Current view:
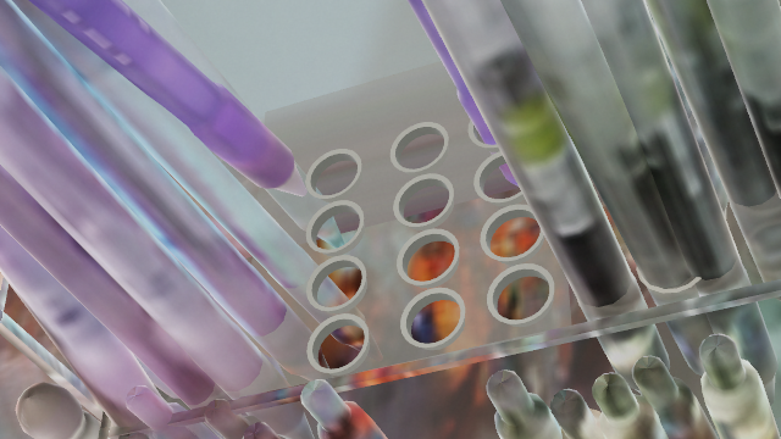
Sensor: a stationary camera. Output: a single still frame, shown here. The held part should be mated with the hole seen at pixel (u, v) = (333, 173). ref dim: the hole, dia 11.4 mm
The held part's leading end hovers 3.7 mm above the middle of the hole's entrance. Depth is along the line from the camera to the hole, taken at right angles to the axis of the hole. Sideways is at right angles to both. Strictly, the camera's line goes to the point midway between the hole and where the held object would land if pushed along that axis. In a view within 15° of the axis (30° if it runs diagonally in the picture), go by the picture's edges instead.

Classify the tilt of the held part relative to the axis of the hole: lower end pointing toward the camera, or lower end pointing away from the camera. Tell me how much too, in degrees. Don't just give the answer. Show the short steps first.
If it were straight, the held part would be seen about 46° from end-on
It's seen about 35° from end-on
Its top leans 46 - 35 = 11° toward the camera, so its lower end points away from the camera
So: away, 11 deg
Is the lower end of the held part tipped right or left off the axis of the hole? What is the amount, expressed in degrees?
right, 7 deg
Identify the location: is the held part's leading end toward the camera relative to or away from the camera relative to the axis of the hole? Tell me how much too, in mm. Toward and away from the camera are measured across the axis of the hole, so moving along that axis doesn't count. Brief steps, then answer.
Lower end at [305, 194], hole at [333, 173]
Gap along the axis ≈ 3.7 mm
Pushed straight in, it lands at [312, 203]
Its miss has a component of 11.7 px toward the camera
Scale that way ≈ 3.16 px/mm
Offset = 11.7 / 3.16 = 3.7 mm
So: toward, 3.7 mm
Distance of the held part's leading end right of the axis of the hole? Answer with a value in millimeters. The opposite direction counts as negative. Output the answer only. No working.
-7.7
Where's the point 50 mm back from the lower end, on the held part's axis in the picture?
[188, 95]
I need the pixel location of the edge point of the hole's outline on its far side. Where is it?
[322, 159]
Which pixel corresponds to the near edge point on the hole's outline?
[344, 188]
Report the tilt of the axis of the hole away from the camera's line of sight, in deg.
46 deg
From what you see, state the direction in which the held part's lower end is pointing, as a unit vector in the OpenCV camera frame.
[0.38, 0.35, 0.86]
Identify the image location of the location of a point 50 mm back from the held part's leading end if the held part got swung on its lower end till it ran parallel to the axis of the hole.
[191, 43]
